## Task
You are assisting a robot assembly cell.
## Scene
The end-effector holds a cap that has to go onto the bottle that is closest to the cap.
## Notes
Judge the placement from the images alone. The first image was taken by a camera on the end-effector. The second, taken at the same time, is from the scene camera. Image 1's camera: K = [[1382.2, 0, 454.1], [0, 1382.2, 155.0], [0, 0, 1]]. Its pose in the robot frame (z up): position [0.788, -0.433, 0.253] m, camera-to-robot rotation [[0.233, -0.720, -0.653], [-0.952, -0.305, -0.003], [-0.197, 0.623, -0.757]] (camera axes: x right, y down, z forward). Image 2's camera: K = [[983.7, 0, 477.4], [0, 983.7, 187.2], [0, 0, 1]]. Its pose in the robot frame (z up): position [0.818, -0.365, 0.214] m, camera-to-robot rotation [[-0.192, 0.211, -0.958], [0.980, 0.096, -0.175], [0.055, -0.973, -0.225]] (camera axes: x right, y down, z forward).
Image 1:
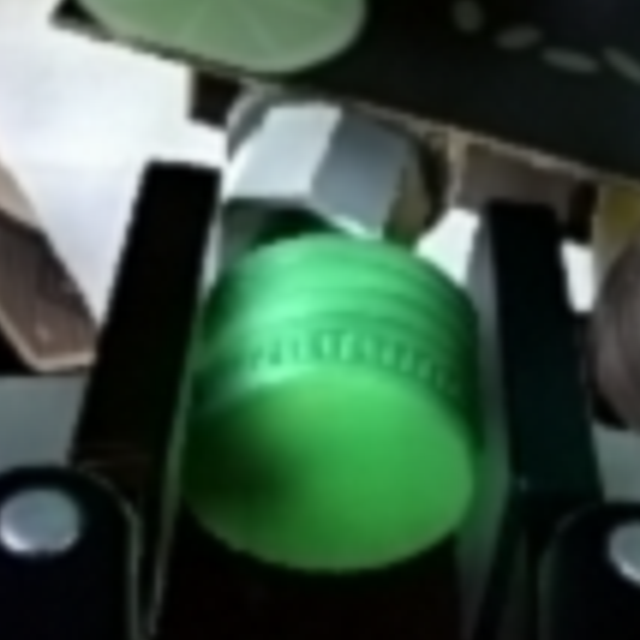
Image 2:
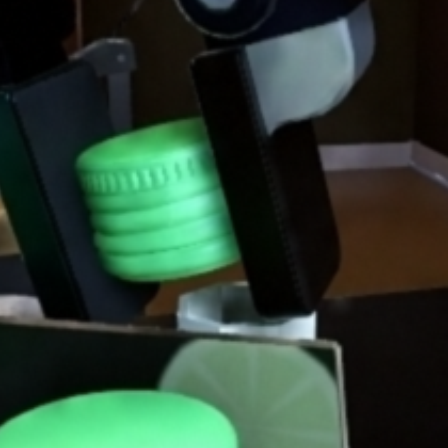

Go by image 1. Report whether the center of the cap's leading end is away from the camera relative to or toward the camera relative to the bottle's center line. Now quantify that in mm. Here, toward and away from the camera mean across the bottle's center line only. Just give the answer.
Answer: Toward, 3.5 mm
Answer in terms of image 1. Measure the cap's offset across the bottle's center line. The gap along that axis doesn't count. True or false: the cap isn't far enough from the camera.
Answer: True
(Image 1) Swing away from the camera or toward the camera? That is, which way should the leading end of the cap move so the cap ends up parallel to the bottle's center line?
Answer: Toward
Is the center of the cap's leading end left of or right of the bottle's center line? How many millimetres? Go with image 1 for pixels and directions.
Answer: Right, 5.7 mm
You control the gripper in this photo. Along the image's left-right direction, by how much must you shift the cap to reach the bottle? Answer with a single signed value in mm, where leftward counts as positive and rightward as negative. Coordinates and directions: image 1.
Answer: +5.7 mm
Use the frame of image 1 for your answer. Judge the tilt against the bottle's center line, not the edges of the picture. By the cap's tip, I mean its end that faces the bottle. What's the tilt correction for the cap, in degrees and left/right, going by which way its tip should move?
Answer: 11.7° right
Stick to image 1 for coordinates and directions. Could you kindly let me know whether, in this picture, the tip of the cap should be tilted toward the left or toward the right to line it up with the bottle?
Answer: The tip should be tilted toward the right.
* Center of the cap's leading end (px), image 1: x=338, y=331
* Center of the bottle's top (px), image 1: x=296, y=270
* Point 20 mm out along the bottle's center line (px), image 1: x=229, y=431
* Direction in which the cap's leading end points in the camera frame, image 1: [-0.03, -0.60, 0.80]
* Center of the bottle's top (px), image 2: x=246, y=303
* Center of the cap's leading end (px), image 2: x=197, y=250
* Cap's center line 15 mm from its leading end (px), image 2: x=171, y=149
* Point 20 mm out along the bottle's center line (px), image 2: x=246, y=170
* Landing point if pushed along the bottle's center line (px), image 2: x=198, y=305
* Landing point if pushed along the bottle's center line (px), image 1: x=361, y=268
